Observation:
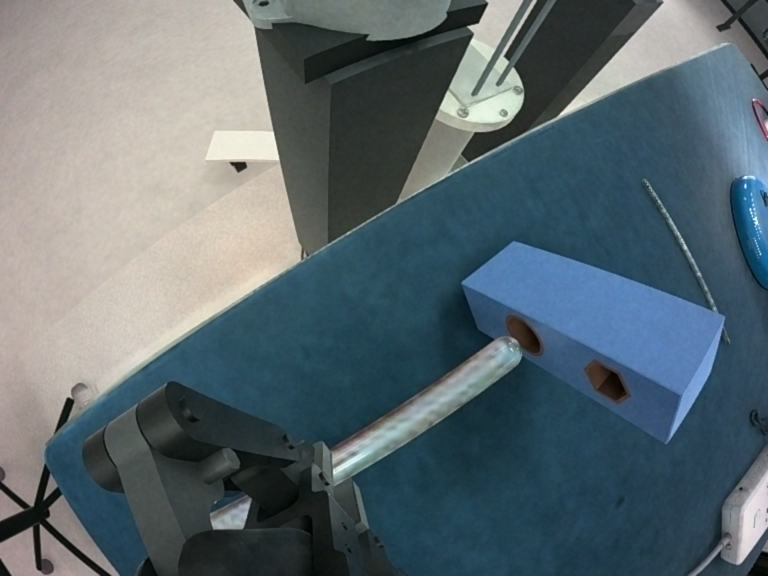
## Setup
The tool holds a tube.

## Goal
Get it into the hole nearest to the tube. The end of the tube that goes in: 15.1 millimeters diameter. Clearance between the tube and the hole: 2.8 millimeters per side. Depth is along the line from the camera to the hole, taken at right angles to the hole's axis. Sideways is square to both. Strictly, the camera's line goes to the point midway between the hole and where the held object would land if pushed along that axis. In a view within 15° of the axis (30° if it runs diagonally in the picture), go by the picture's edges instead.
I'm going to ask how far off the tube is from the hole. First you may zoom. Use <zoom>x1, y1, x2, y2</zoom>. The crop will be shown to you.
<zoom>390, 270, 570, 450</zoom>
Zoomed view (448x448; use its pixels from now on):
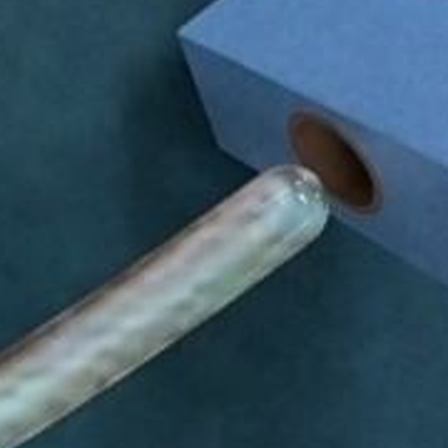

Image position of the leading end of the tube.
(318, 183)

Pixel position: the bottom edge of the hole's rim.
(369, 205)

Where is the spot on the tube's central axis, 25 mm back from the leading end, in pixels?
(210, 263)

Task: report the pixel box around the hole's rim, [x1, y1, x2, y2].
[294, 120, 374, 207]

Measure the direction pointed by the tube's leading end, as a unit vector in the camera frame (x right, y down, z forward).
[0.84, -0.53, 0.12]

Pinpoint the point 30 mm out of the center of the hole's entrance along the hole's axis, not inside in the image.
(219, 267)

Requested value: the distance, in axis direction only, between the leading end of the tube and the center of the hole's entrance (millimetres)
6

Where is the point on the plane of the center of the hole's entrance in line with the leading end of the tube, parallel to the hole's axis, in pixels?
(340, 162)

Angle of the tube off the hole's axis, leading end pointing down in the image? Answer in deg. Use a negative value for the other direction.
+5

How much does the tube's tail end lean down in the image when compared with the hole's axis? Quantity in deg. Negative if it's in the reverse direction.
-5

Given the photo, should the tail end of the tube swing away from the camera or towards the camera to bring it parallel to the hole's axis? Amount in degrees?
5 degrees towards

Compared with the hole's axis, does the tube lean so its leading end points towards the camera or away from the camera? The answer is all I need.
Towards
